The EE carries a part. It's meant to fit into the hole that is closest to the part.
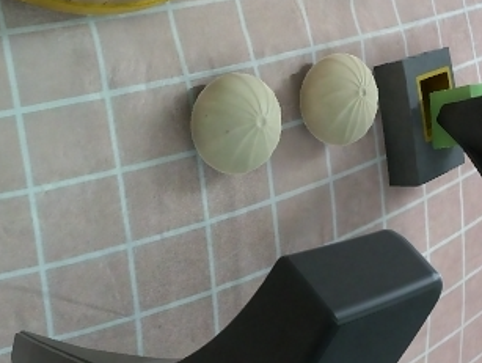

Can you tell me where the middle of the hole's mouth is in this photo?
(438, 103)
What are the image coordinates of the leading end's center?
(444, 119)
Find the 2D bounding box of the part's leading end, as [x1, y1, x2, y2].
[429, 91, 457, 148]
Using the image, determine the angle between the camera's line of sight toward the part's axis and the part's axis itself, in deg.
57 degrees
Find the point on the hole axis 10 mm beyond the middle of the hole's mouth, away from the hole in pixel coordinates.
(449, 101)
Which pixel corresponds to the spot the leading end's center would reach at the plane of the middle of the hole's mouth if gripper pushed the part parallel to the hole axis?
(441, 119)
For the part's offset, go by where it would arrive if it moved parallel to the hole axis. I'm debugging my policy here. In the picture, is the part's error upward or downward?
Downward
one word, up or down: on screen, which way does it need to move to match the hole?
up
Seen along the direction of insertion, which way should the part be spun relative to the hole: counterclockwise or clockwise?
It should be spun counterclockwise.
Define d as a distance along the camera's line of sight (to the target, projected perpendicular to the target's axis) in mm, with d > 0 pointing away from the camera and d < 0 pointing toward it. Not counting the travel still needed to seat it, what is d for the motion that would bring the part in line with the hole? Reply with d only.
-3.0
